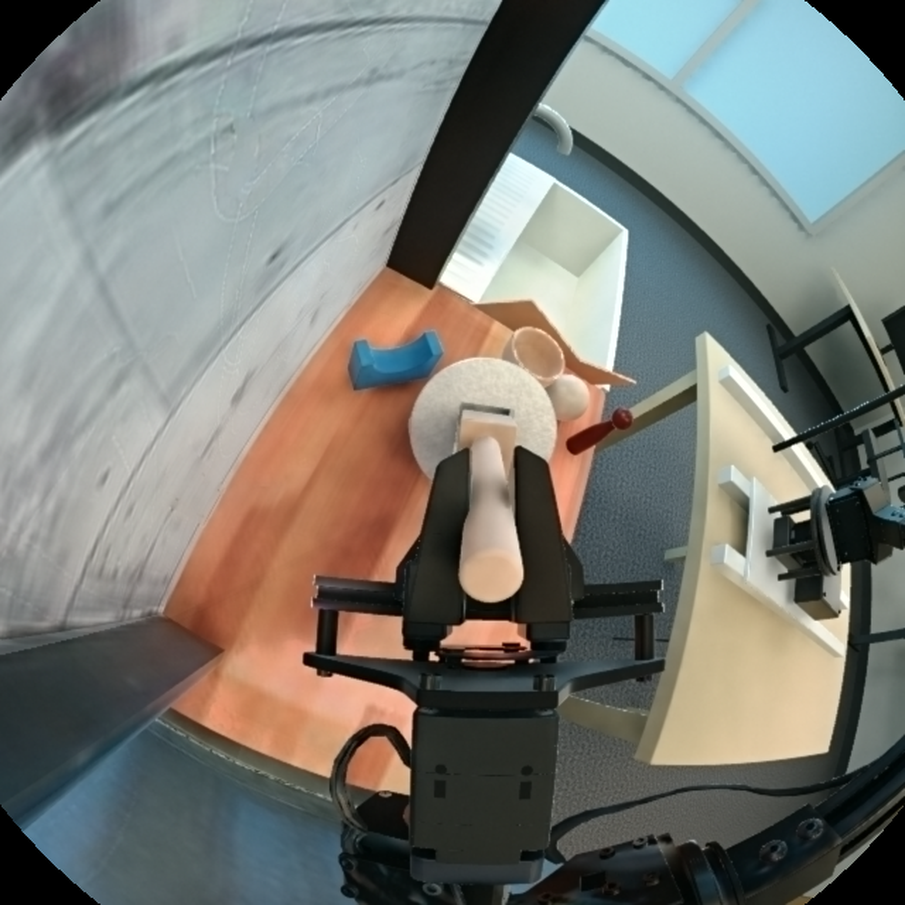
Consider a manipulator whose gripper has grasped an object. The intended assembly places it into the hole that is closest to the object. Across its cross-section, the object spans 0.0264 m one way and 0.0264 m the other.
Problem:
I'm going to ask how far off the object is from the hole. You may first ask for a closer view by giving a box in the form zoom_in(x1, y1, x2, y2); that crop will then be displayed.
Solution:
zoom_in(400, 370, 550, 520)
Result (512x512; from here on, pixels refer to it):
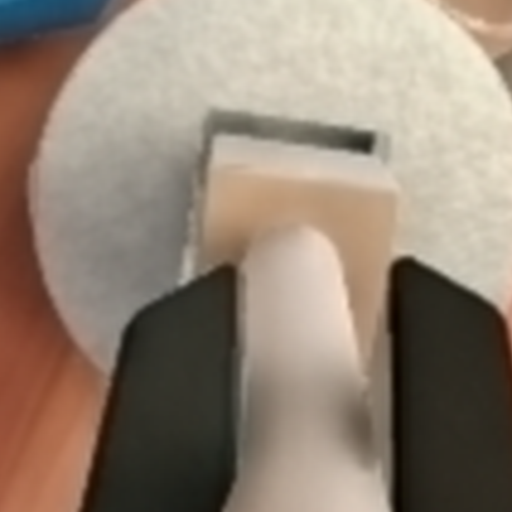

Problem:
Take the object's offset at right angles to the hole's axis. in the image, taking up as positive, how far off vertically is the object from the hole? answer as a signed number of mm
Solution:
-1.8 mm

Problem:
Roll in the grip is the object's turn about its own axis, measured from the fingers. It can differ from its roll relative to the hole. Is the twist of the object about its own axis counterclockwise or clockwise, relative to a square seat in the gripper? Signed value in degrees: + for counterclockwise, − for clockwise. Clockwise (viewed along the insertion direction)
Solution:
-7.9
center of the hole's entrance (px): (285, 212)
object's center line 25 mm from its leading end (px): (289, 259)
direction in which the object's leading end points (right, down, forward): [0.05, -0.23, 0.97]

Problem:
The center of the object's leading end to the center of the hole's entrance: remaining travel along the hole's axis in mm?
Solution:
Unclear from nearly end-on: roughly 0 to 21 mm. A look from the side would settle it.
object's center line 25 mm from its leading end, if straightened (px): (290, 261)
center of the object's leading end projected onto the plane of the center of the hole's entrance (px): (284, 223)
